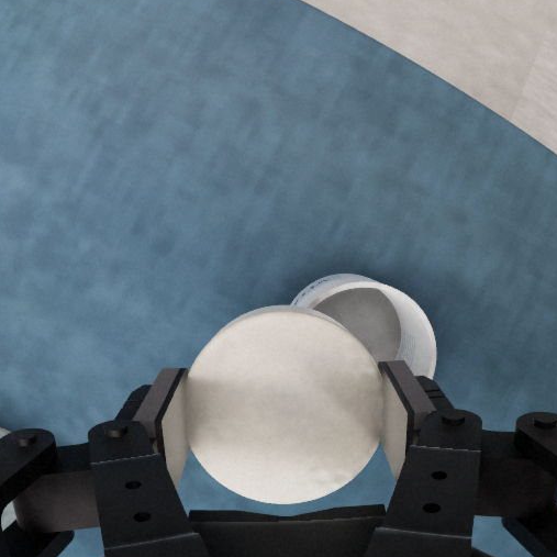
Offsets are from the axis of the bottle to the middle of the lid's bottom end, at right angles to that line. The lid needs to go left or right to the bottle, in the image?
Right
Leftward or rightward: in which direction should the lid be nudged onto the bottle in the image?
Rightward
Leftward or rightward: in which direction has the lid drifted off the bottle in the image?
Leftward
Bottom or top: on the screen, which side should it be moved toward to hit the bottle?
top
